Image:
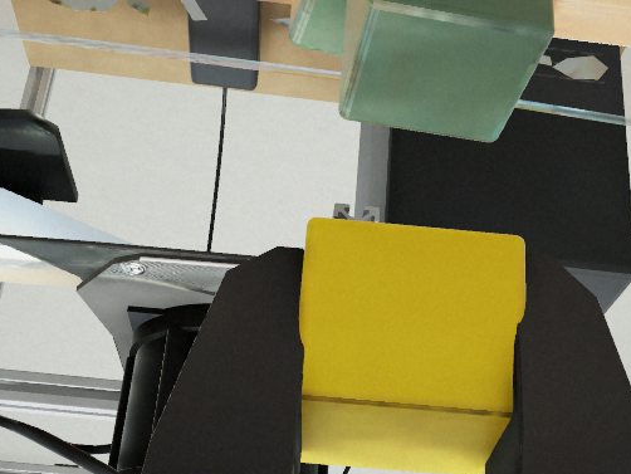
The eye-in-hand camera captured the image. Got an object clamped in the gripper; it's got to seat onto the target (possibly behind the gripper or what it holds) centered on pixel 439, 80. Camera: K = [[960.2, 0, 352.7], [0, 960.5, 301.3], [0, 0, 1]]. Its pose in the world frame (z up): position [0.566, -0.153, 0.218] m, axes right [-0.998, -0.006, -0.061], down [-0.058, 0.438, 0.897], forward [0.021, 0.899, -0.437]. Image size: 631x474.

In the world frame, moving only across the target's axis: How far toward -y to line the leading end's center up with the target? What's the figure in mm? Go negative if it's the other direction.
3.8

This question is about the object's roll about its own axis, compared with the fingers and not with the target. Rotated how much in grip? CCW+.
-2°

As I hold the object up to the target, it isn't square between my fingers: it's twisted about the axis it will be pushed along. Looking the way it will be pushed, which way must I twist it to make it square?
Counterclockwise

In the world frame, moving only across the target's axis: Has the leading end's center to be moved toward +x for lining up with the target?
No

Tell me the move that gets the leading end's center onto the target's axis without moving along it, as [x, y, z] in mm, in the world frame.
[-4.0, -3.8, 0.0]

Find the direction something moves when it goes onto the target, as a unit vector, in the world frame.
[0.00, 0.00, -1.00]

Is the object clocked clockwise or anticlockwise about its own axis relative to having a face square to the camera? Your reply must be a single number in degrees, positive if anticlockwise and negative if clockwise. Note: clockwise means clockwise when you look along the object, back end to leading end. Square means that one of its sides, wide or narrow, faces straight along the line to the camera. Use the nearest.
-6

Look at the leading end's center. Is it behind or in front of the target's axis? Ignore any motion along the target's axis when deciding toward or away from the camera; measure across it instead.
Behind

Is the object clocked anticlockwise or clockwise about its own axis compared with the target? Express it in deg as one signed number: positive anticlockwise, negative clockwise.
6

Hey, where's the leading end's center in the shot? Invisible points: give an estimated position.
[405, 272]

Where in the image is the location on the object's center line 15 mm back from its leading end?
[401, 366]

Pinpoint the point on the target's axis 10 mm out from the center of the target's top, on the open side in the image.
[438, 132]

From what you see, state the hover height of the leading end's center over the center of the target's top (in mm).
33.0 mm

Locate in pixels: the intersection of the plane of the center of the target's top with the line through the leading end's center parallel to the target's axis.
[413, 94]
